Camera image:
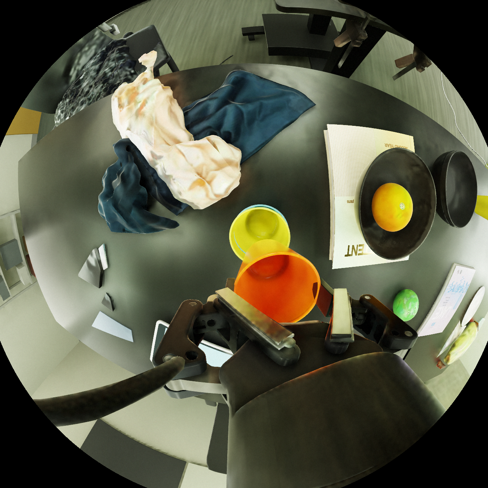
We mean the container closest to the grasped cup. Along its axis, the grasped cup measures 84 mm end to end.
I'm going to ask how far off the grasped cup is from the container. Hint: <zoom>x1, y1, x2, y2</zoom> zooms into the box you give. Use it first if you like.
<zoom>200, 180, 370, 350</zoom>
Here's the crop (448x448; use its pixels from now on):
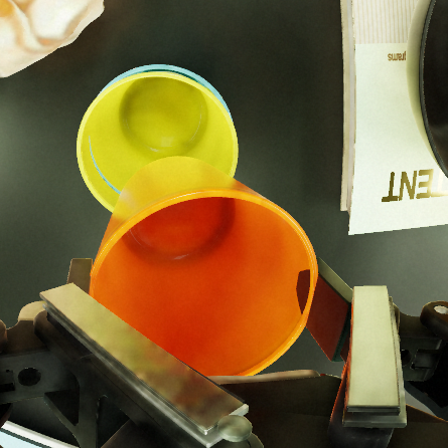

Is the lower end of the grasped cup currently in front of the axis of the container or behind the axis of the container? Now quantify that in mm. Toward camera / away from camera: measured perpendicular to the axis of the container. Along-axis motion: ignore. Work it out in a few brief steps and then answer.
Leading end at (175, 210), container at (156, 153)
Gap along the axis ≈ 6.2 mm
Pushed straight in, it lands at (175, 205)
Its miss has a component of 50.1 px away from the viewer
Scale that way ≈ 1.93 px/mm
Offset = 50.1 / 1.93 = 26.0 mm
Answer: Behind, 26.0 mm

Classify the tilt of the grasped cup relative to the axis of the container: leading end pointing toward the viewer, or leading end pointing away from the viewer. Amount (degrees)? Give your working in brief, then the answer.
Leading end at (175, 210)
50 mm back along its center line: (191, 257)
If it were straight, that would be at (172, 263)
The difference has a component of 7.7 px toward the viewer
At about 2.23 px/mm, that's 7.7 / 2.23 = 3.5 mm
Its back end leans asin(3.5 / 50) = 4° that way, so its leading end points away from the viewer
Answer: Away, 4 degrees

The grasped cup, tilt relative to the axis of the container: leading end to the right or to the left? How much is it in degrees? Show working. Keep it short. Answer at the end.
Leading end at (175, 210)
50 mm back along its center line: (191, 257)
If it were straight, that would be at (172, 263)
The difference has a component of 17.8 px to the right
At about 2.58 px/mm, that's 17.8 / 2.58 = 6.9 mm
Its back end leans asin(6.9 / 50) = 8° that way, so its leading end points to the left
Answer: Left, 8 degrees

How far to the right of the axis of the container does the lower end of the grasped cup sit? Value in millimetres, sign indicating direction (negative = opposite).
11.6

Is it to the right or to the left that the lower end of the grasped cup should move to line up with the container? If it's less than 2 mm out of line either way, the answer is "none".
Left

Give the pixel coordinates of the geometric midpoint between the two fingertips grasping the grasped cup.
(194, 275)

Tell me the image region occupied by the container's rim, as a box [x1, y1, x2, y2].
[80, 77, 233, 223]

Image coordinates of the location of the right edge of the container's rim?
(233, 161)

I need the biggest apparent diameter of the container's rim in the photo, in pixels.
153 px

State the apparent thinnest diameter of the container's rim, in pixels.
145 px

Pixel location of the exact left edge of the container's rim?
(80, 146)

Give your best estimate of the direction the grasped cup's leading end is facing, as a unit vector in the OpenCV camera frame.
[-0.01, -0.28, 0.96]

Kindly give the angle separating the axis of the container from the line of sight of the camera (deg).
18 degrees

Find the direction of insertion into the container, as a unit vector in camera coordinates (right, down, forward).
[0.13, -0.33, 0.93]
